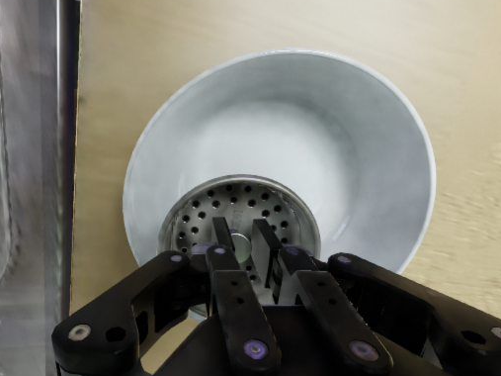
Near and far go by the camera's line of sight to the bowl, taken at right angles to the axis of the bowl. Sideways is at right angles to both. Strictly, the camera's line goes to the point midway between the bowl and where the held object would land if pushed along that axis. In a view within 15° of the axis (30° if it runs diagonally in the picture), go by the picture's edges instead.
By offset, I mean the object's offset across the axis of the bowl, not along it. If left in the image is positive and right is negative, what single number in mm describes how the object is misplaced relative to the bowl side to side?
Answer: +24.2 mm

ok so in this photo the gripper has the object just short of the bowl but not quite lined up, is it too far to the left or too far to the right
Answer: too far to the left
